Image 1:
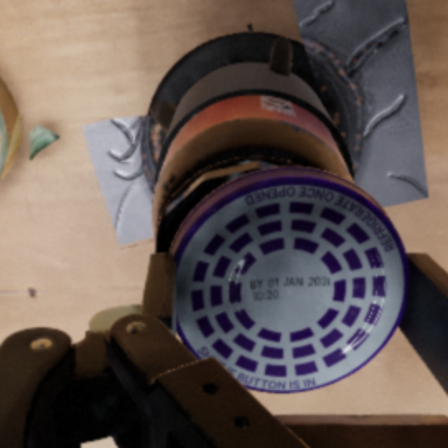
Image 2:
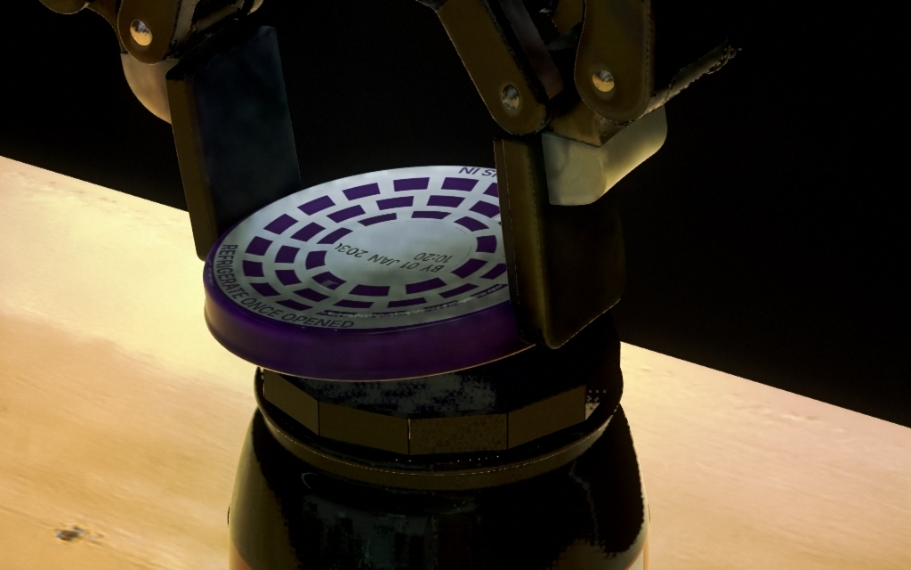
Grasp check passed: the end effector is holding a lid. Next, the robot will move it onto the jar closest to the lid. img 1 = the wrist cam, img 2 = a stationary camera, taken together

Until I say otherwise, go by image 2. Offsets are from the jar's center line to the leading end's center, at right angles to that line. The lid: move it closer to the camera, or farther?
Closer
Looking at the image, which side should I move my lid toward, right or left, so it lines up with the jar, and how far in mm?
Right, 5.3 mm
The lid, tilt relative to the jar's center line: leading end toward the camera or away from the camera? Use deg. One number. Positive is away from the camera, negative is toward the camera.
-2
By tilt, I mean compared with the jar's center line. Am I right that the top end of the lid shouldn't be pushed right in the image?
No
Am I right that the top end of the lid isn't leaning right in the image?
Yes
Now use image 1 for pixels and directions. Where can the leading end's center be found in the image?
[283, 279]
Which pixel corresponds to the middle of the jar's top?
[254, 266]
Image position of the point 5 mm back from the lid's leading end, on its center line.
[286, 287]
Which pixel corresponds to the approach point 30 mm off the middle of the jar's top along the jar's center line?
[257, 325]
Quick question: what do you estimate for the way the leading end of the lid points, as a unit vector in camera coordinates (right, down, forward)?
[0.01, -0.33, 0.95]
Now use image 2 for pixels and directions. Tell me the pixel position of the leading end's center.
[405, 290]
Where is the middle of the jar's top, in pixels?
[438, 331]
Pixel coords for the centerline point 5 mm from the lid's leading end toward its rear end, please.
[401, 263]
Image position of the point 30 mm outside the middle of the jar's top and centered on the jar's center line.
[436, 165]
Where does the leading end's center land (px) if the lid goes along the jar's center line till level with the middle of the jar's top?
[405, 315]
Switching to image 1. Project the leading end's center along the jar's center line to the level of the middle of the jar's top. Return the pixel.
[282, 271]
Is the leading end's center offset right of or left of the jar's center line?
Right
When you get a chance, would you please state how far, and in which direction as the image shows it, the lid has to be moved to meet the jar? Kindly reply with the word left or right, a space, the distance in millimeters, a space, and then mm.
left 7.7 mm
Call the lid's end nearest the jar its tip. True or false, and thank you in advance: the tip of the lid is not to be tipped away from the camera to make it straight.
True
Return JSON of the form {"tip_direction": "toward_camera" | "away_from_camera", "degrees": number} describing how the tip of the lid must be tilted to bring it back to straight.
{"tip_direction": "toward_camera", "degrees": 2}
